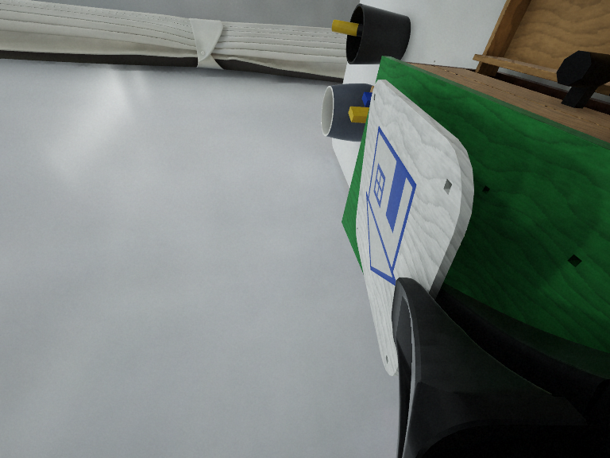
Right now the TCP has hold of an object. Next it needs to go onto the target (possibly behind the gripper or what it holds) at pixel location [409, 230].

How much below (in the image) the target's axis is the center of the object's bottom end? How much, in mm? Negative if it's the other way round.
-7.8

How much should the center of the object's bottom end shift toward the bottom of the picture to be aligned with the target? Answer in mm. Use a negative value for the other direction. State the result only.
+7.8

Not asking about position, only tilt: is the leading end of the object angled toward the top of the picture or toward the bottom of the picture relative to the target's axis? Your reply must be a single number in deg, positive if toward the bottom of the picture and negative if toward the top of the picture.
+1

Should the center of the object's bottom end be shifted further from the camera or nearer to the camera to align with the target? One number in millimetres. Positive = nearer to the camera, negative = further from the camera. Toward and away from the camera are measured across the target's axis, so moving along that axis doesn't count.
-19.1

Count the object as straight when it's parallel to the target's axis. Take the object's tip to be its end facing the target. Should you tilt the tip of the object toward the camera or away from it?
away

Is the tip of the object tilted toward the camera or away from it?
toward

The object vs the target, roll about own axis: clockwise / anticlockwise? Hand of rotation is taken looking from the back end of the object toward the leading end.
Anticlockwise

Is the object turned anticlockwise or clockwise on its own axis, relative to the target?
Anticlockwise

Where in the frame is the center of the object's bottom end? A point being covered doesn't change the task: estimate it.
(386, 218)

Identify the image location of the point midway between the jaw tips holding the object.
(413, 294)

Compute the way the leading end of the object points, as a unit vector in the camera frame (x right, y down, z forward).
[1.00, -0.01, -0.02]

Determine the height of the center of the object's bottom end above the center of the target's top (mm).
27.3 mm

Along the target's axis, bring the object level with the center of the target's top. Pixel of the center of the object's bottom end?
(427, 217)
